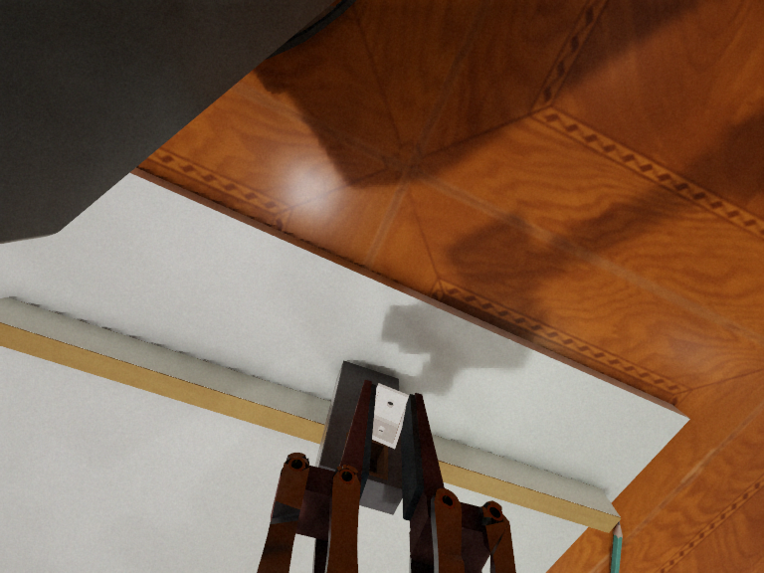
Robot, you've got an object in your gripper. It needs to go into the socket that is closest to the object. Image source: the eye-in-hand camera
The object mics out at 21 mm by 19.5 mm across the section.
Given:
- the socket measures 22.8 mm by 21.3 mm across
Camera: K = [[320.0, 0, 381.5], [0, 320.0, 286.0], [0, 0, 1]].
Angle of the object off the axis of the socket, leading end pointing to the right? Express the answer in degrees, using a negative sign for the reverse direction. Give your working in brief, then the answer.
Leading end at (381, 429)
20 mm back along its center line: (390, 401)
If it were straight, that would be at (393, 403)
The difference has a component of 3.3 px to the left
At about 1.81 px/mm, that's 3.3 / 1.81 = 1.8 mm
Its back end leans asin(1.8 / 20) = 5° that way, so its leading end points to the right
Answer: +5

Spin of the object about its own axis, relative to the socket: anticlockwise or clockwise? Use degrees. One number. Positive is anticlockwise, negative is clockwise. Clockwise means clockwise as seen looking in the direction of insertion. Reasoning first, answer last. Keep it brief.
Across its leading end, its midline runs from (364, 422) to (398, 437)
Matched to the socket, that would run from (363, 425) to (398, 433)
So it's rolled about 14° clockwise
Answer: -14

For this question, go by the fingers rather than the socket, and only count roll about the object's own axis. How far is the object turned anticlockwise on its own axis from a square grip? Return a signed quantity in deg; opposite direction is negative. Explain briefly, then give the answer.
Across its leading end, its midline runs from (364, 422) to (398, 437)
Square in the fingers, that would run from (363, 425) to (398, 434)
So it's rolled about 12° clockwise
Answer: -12
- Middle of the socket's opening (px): (366, 454)
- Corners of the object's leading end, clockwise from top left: (369, 412), (401, 426), (394, 449), (359, 433)
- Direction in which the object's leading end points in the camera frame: [-0.27, 0.92, 0.29]
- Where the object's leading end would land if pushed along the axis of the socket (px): (368, 456)
